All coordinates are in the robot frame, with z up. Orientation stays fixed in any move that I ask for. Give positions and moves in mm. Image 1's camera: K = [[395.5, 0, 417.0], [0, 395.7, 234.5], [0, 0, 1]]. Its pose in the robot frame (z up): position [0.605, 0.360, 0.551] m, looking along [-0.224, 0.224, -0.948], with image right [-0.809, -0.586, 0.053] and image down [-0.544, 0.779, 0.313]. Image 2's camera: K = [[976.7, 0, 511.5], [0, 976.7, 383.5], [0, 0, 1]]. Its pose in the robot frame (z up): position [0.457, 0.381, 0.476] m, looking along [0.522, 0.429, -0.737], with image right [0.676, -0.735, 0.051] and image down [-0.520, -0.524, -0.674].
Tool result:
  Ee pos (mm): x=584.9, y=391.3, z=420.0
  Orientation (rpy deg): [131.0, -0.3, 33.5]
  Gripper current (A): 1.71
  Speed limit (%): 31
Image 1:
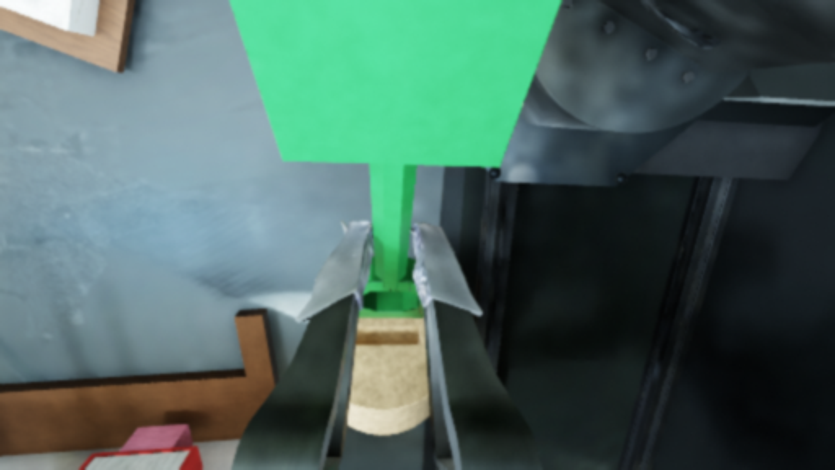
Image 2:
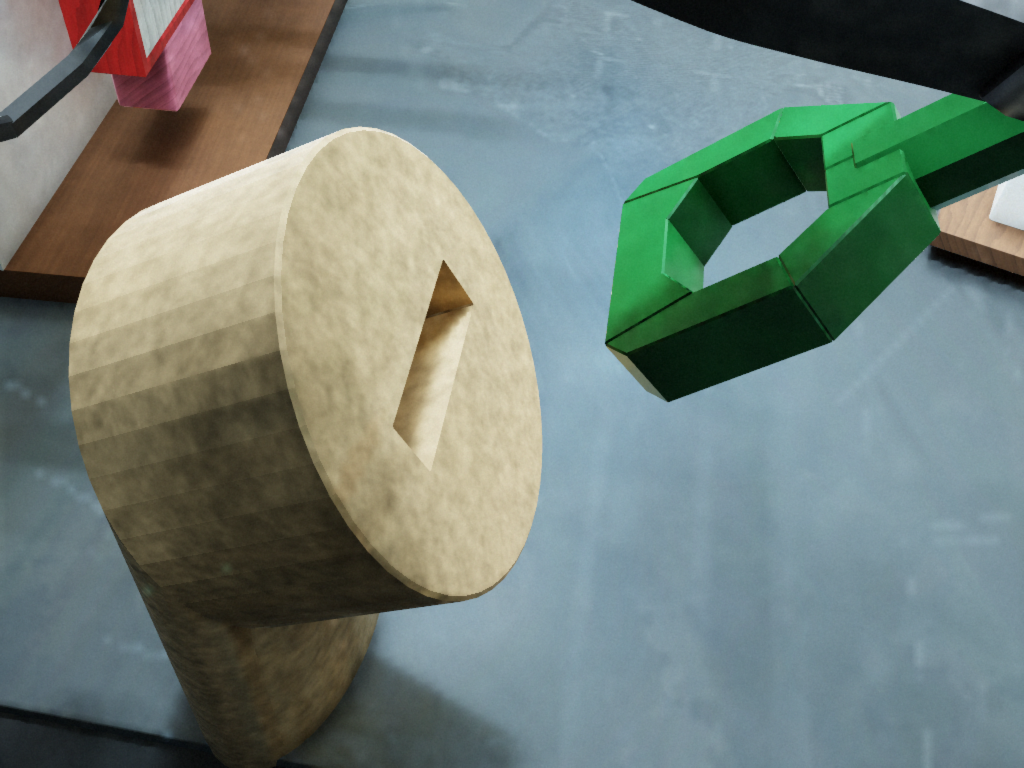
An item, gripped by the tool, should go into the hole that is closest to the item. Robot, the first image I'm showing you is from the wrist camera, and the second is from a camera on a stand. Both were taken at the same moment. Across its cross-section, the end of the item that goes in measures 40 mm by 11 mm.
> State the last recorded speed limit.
31%
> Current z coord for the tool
420.0
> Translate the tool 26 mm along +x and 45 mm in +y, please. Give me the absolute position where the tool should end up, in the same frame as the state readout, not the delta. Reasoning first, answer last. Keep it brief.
Now at x=584.9, y=391.3, z=420.0
Move by x=26.0, y=45.0, z=0.0
x: 584.9 + 26.0 = 610.9
y: 391.3 + 45.0 = 436.3
z: 420.0 + 0.0 = 420.0
So: x=610.9, y=436.3, z=420.0
